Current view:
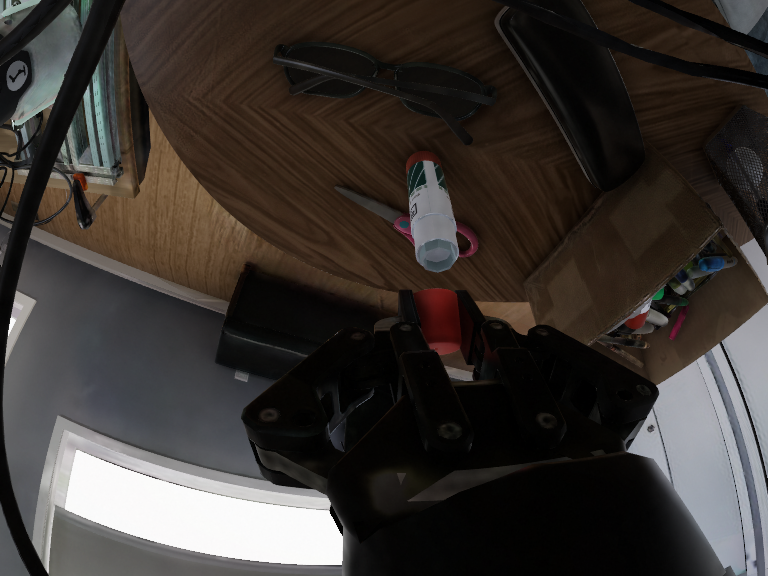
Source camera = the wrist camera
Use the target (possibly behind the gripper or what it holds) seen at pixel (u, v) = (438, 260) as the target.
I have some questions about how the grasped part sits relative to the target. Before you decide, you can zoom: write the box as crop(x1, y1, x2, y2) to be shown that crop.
crop(360, 220, 500, 360)
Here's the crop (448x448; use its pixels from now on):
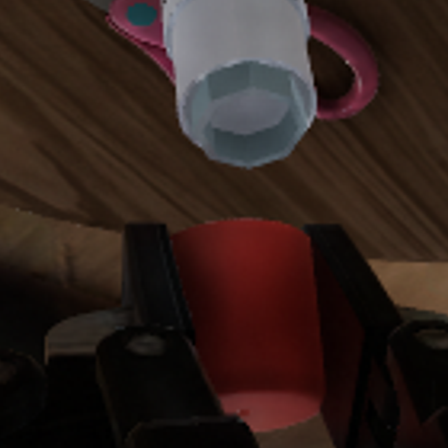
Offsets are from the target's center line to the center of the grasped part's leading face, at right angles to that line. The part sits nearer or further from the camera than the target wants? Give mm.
Further, 9.9 mm.
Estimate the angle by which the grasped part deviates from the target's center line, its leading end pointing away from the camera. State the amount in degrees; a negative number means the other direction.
-13
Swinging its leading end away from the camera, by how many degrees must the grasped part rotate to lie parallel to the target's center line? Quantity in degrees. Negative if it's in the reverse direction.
13
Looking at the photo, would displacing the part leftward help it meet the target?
No
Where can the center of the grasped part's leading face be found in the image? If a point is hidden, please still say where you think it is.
(232, 254)
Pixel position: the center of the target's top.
(250, 129)
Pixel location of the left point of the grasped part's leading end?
(150, 262)
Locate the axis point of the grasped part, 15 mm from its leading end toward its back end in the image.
(239, 342)
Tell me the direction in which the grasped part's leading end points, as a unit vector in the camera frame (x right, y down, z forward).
[-0.02, -0.89, 0.45]
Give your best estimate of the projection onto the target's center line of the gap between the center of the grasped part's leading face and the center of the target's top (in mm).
17.7
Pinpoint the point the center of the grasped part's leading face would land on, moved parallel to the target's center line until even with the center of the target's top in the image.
(223, 173)
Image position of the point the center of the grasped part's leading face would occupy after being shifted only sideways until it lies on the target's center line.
(261, 211)
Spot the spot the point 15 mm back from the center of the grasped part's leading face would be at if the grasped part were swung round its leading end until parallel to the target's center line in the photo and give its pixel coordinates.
(239, 332)
